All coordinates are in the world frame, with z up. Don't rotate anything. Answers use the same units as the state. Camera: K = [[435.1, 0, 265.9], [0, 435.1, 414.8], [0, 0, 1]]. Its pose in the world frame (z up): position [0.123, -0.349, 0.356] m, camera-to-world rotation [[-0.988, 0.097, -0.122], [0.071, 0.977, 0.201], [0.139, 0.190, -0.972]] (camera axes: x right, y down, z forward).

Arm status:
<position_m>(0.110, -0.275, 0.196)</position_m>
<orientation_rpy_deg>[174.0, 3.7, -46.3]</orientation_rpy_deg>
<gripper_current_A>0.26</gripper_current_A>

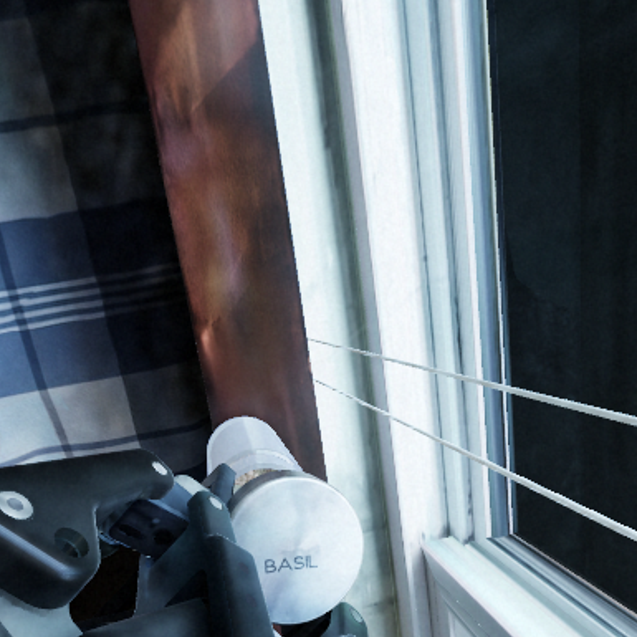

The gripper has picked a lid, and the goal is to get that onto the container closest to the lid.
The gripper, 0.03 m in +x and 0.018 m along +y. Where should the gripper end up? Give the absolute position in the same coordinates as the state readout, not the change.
(0.140, -0.257, 0.196)
